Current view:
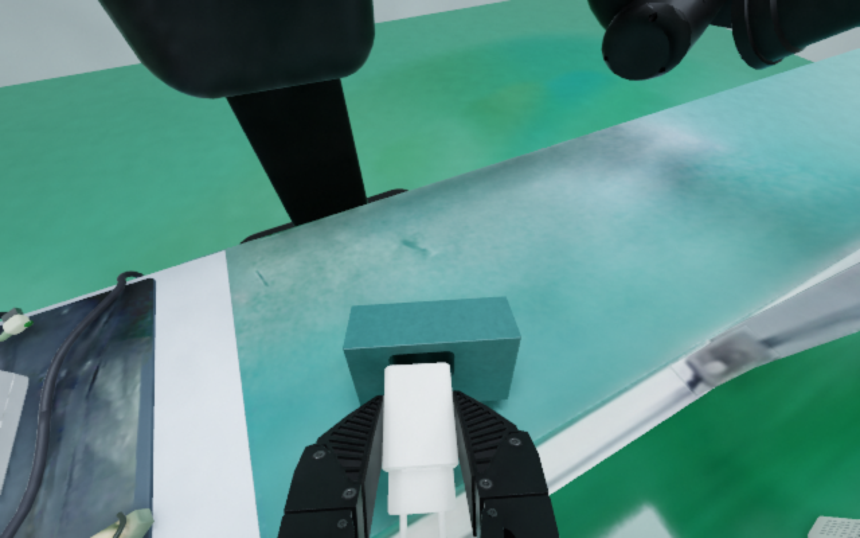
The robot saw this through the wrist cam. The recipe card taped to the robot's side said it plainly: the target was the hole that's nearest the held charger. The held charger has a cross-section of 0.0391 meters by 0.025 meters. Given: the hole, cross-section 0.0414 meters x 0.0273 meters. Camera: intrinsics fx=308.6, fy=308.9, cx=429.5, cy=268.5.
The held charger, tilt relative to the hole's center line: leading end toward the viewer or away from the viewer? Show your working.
If it were straight, the held charger would be seen about 55° from end-on
It's seen about 73° from end-on
Its back end leans 73 - 55 = 18° away from the viewer, so its leading end points toward the viewer
=> toward
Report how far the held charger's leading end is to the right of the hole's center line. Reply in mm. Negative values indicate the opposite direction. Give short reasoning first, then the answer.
Leading end at (417, 369), hole at (422, 366)
Gap along the axis ≈ 4.3 mm
Pushed straight in, it lands at (417, 363)
Its miss has a component of 4.9 px to the left
Scale that way ≈ 1.56 px/mm
Offset = 4.9 / 1.56 = 3.1 mm
=> -3.1
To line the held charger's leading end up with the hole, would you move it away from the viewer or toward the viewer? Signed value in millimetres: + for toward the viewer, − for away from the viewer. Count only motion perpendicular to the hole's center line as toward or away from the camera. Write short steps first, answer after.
Leading end at (417, 369), hole at (422, 366)
Gap along the axis ≈ 4.3 mm
Pushed straight in, it lands at (417, 363)
Its miss has a component of 2.8 px toward the viewer
Scale that way ≈ 0.97 px/mm
Offset = 2.8 / 0.97 = 2.9 mm
=> -2.9
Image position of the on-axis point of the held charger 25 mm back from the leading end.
(419, 413)
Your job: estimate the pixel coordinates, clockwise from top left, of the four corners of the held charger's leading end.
(384, 364), (449, 361), (447, 374), (388, 377)
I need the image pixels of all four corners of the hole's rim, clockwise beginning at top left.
(387, 355), (454, 350), (454, 376), (392, 381)
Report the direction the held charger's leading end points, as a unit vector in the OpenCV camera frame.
[-0.06, -0.81, 0.58]
